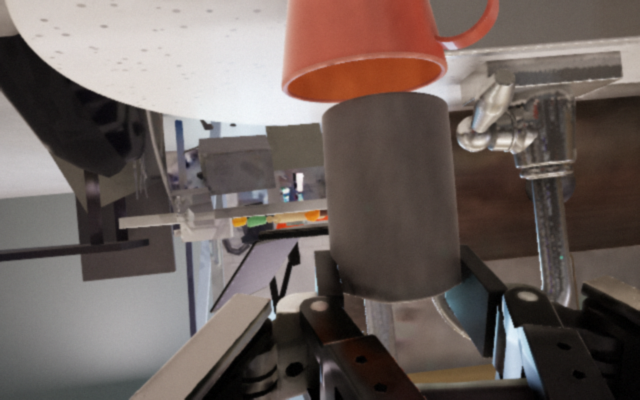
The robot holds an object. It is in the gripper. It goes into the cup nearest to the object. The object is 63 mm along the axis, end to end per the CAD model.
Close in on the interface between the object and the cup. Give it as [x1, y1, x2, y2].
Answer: [170, 0, 560, 390]
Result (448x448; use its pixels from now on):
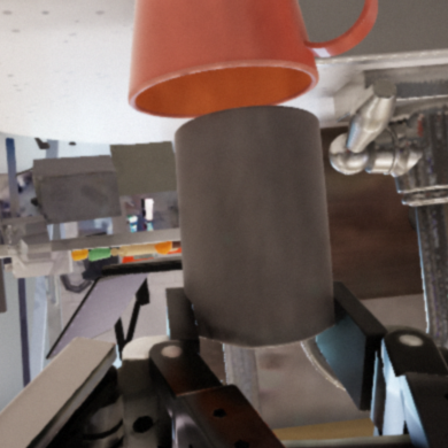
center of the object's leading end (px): (245, 129)
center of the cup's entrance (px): (222, 95)
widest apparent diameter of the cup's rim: 176 px
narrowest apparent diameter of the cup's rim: 46 px
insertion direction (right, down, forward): [-0.09, -1.00, 0.03]
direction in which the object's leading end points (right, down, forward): [-0.06, -0.99, 0.13]
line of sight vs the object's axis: 73 degrees
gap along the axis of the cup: 12.0 mm
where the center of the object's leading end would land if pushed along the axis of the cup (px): (241, 90)
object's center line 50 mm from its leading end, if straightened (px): (261, 295)
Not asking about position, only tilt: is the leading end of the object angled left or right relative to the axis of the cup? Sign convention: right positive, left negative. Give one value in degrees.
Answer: 1
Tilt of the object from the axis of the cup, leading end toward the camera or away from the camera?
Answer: away
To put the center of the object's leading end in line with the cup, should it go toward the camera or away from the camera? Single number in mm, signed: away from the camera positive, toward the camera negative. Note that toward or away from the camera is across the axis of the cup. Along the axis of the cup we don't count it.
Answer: 3.3
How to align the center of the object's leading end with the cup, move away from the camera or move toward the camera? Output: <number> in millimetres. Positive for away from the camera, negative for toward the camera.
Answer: 3.3
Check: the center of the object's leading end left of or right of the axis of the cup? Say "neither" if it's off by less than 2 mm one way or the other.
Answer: right
